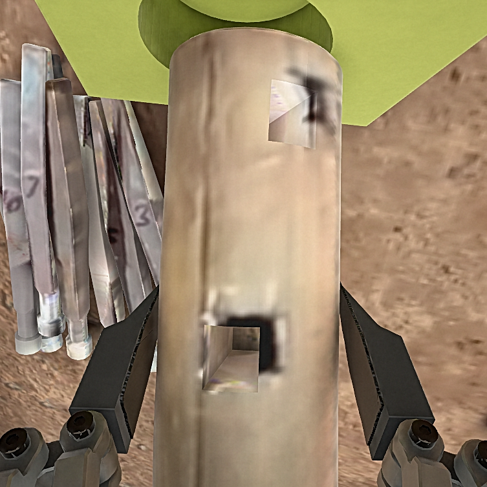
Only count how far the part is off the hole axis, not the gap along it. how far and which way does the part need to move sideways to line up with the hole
7.8 mm left

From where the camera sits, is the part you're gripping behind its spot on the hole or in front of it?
Behind

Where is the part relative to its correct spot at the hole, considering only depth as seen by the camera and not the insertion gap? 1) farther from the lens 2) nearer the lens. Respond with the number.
1

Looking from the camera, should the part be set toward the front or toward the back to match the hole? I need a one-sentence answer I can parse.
It should be set toward the front.
